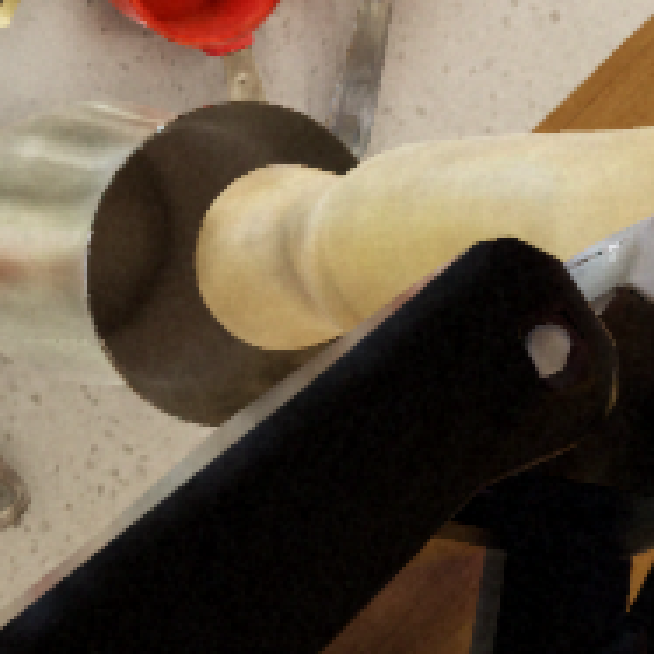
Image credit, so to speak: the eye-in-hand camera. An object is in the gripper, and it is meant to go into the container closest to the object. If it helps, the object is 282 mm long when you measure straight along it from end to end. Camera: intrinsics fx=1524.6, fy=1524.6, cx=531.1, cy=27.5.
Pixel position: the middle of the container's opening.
(244, 262)
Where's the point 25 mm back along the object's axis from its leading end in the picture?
(314, 255)
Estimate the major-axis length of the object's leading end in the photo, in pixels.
182
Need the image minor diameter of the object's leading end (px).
174
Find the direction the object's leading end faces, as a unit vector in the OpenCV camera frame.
[-0.41, 0.14, 0.90]
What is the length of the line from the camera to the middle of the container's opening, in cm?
38.8 cm
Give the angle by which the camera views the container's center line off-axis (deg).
23
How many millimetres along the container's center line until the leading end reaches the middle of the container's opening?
26.0 mm
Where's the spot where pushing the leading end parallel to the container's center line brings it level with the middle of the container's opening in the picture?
(240, 250)
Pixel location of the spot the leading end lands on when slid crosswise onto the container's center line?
(288, 269)
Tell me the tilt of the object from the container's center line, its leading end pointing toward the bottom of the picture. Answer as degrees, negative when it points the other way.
+3
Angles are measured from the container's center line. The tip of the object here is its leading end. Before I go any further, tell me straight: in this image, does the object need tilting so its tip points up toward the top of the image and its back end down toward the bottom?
Yes
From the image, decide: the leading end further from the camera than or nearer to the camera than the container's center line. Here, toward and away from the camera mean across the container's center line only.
nearer
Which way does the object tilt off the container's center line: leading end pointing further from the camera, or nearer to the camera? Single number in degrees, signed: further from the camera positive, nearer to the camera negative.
+10
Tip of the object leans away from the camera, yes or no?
Yes
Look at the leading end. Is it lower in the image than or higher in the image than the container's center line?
higher
